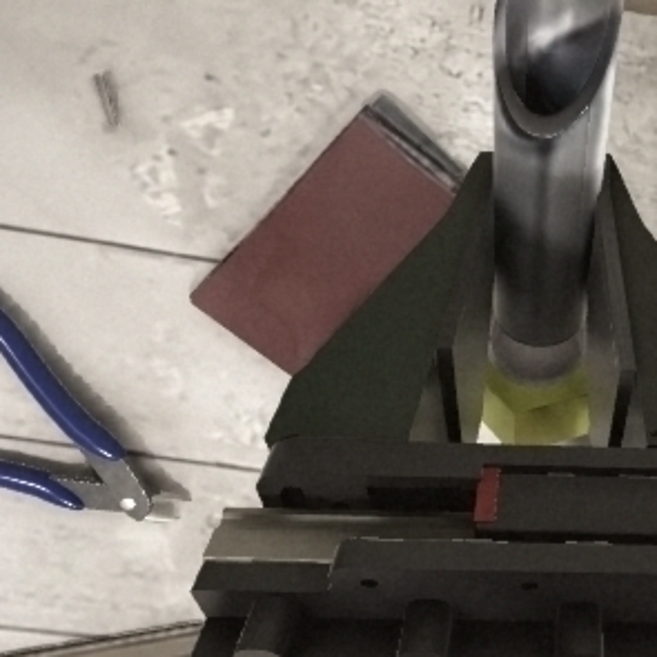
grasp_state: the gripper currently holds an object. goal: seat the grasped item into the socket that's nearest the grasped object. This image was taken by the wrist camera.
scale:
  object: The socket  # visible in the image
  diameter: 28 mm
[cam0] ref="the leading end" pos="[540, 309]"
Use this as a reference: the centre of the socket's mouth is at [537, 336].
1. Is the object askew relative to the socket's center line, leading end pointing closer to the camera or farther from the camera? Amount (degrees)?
closer, 11.4°
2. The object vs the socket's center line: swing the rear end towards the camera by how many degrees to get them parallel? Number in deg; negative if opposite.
11.4
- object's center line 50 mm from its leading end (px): [548, 165]
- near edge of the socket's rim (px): [534, 381]
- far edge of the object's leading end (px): [543, 275]
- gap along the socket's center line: 16.0 mm
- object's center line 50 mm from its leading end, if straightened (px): [549, 194]
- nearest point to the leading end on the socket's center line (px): [539, 308]
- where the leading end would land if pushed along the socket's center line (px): [538, 336]
